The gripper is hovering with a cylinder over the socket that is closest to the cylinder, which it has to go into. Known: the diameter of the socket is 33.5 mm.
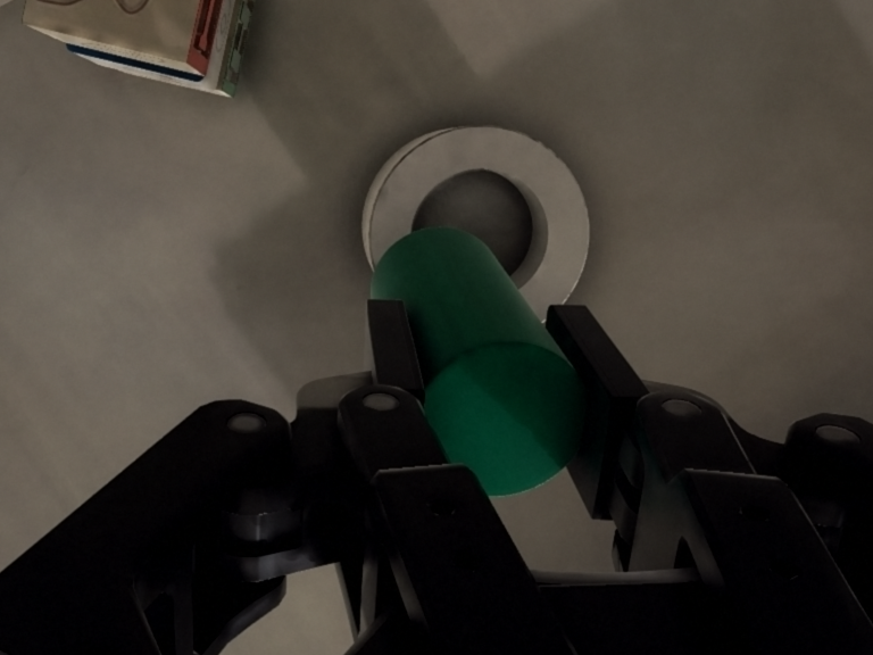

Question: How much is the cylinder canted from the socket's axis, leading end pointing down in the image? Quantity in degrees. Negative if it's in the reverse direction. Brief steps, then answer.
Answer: Leading end at (435, 286)
50 mm back along its center line: (482, 396)
If it were straight, that would be at (474, 330)
The difference has a component of 67.1 px down in the image
At about 5.8 px/mm, that's 67.1 / 5.8 = 11.6 mm
Its tail end leans asin(11.6 / 50) = 13° that way, so its leading end points up in the image
Answer: -13
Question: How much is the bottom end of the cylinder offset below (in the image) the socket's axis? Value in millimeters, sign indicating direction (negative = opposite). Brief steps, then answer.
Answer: Leading end at (435, 286), socket at (479, 236)
Gap along the axis ≈ 21.3 mm
Pushed straight in, it lands at (423, 273)
Its miss has a component of 37.6 px down in the image
Scale that way ≈ 4.07 px/mm
Offset = 37.6 / 4.07 = 9.2 mm
Answer: 9.2
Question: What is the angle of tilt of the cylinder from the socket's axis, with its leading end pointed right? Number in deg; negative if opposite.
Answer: -2
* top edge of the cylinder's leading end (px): (439, 224)
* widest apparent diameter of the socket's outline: 139 px
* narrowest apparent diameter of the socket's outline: 132 px
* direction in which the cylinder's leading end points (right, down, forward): [-0.03, -0.35, 0.94]
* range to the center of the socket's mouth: 22.7 cm
